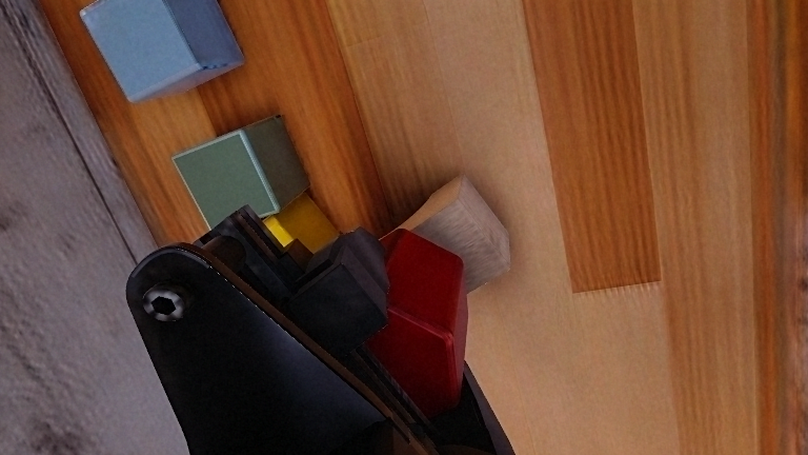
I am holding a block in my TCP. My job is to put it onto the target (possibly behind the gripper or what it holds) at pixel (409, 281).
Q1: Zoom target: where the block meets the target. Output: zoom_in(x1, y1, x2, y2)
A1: zoom_in(240, 60, 620, 440)
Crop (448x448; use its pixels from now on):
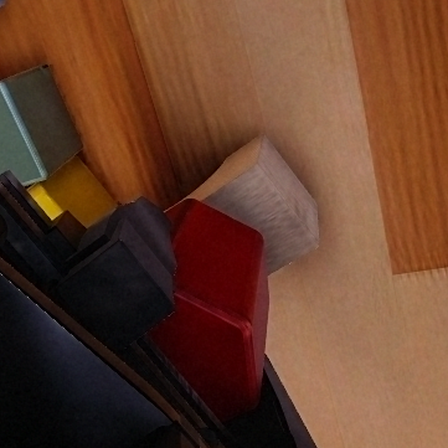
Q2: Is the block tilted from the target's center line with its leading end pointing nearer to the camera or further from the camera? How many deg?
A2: 1° further
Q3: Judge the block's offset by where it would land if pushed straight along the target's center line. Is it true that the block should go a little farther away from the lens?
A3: Yes
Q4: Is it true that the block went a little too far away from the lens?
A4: No
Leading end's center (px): x=197, y=269
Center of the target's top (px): x=199, y=260
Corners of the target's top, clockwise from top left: x=91, y=273, x=256, y=162, x=321, y=247, x=152, y=342
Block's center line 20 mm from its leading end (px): x=182, y=310
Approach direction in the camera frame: [0.18, -0.39, 0.91]
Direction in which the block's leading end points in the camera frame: [0.18, -0.37, 0.91]
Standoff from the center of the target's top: 7.7 mm
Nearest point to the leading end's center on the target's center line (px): x=195, y=274
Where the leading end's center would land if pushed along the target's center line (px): x=201, y=255
